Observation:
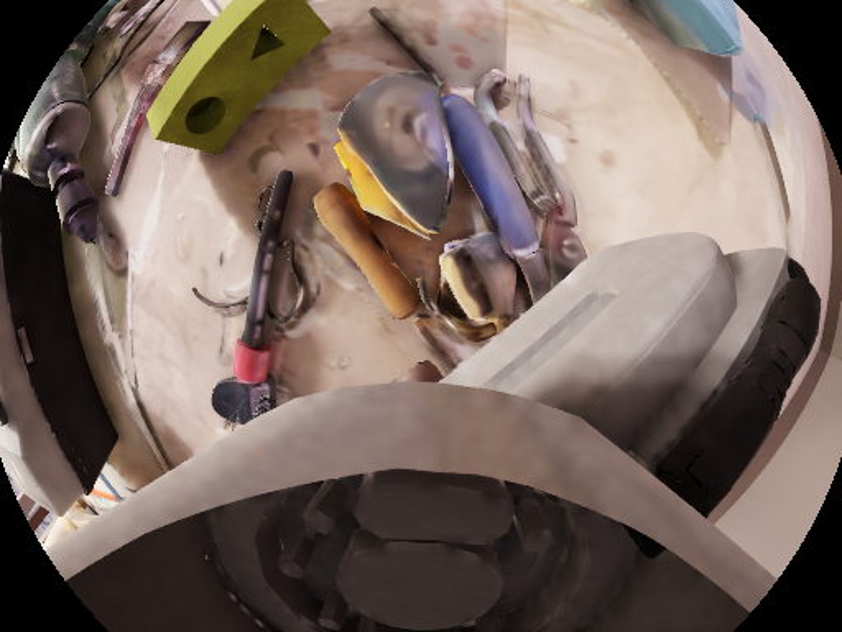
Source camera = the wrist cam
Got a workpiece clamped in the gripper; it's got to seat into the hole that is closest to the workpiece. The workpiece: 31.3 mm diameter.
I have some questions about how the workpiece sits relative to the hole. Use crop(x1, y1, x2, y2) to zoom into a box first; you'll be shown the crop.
crop(40, 60, 540, 560)
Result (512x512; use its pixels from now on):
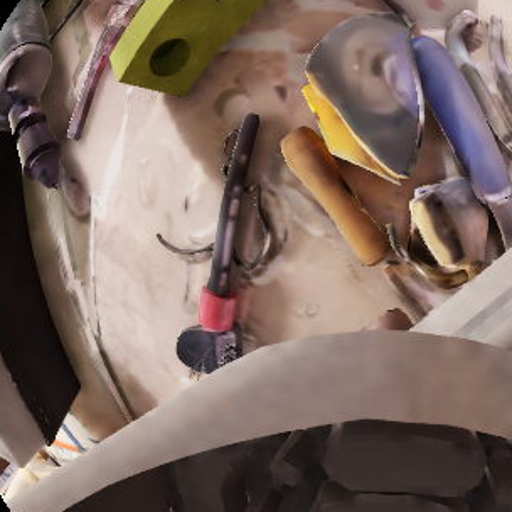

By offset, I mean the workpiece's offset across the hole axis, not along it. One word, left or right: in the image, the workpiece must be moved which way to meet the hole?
left
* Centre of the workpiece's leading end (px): [373, 321]
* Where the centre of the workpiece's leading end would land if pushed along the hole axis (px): [178, 52]
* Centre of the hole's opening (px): [170, 58]

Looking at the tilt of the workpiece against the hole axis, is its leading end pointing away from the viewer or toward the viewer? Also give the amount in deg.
Away, 15.9°

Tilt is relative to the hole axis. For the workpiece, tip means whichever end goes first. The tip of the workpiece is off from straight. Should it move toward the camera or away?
toward
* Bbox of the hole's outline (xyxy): [149, 38, 190, 76]
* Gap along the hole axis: 231.4 mm
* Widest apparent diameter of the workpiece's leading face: 51 px
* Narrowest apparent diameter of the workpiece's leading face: 7 px
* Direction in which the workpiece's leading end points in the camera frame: [-0.60, -0.76, 0.25]
